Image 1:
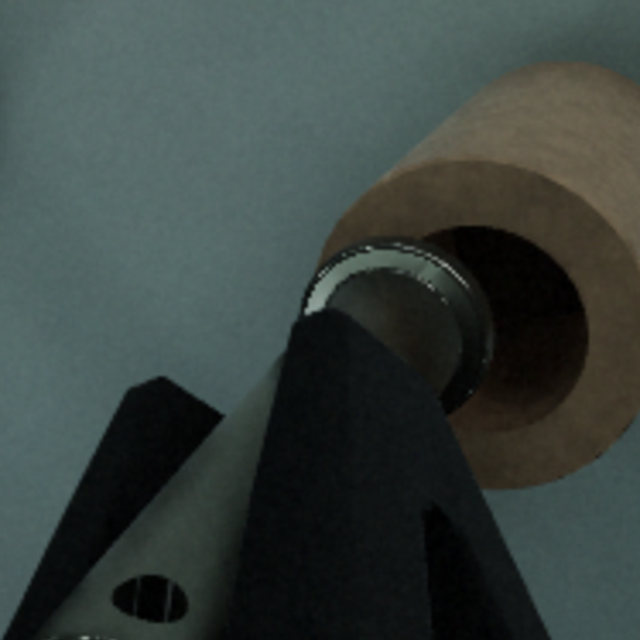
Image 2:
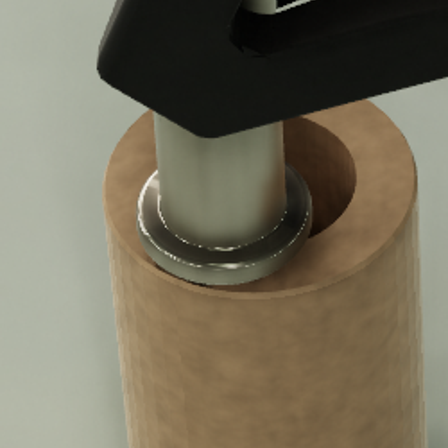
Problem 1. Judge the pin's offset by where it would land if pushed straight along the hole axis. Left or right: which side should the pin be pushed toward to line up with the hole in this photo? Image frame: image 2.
right
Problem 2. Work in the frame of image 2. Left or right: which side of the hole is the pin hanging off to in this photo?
left
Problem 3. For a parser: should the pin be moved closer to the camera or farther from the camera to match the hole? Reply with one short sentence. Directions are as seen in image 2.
It should be moved farther from the camera.
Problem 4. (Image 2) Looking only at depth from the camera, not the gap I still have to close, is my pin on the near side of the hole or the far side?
It's on the near side.
